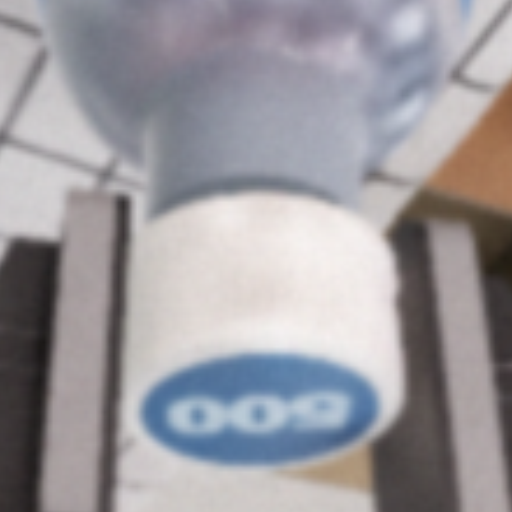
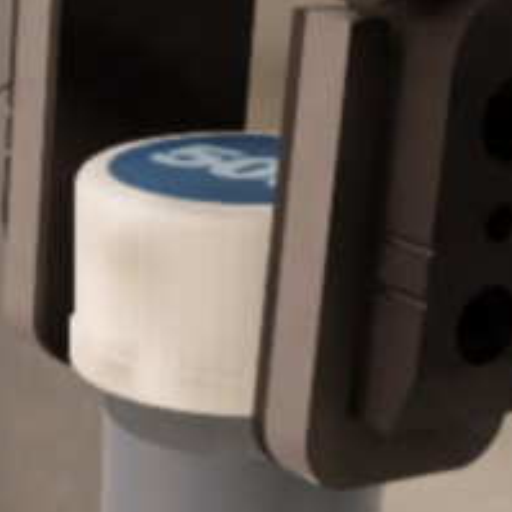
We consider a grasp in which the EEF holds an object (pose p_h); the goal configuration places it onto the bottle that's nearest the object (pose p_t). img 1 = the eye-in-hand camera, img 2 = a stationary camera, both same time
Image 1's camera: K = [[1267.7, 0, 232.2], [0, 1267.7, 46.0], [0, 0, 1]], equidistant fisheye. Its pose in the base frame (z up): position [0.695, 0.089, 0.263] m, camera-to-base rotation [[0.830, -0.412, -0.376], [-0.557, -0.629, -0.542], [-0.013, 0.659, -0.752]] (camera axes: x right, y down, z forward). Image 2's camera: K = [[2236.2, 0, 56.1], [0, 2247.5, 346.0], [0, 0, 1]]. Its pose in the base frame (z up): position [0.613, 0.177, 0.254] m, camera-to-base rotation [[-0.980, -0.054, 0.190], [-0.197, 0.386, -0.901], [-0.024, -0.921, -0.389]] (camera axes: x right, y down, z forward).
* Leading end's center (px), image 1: (253, 278)
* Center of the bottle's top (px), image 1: (253, 250)
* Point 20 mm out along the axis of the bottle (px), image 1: (252, 399)
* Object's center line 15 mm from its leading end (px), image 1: (259, 396)
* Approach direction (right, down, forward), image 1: [0.01, -0.66, 0.75]
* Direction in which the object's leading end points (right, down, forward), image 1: [-0.03, -0.71, 0.70]
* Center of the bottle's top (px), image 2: (243, 396)
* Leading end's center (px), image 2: (246, 356)
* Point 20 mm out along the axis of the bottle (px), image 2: (245, 182)
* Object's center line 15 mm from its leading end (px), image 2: (250, 191)
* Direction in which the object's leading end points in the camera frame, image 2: [0.00, 0.95, 0.32]
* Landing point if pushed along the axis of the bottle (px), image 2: (245, 395)
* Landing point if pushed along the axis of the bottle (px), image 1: (254, 252)
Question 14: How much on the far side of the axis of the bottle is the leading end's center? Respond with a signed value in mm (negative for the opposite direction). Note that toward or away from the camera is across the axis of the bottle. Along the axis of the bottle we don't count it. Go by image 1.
0.4
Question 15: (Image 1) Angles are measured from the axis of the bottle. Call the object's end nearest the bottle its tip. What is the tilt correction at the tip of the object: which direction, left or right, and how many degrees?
Right, 2.3°
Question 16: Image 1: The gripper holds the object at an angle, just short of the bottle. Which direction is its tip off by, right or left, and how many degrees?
Left, 2.3 degrees
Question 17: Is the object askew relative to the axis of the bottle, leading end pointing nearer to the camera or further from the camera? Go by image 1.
Nearer
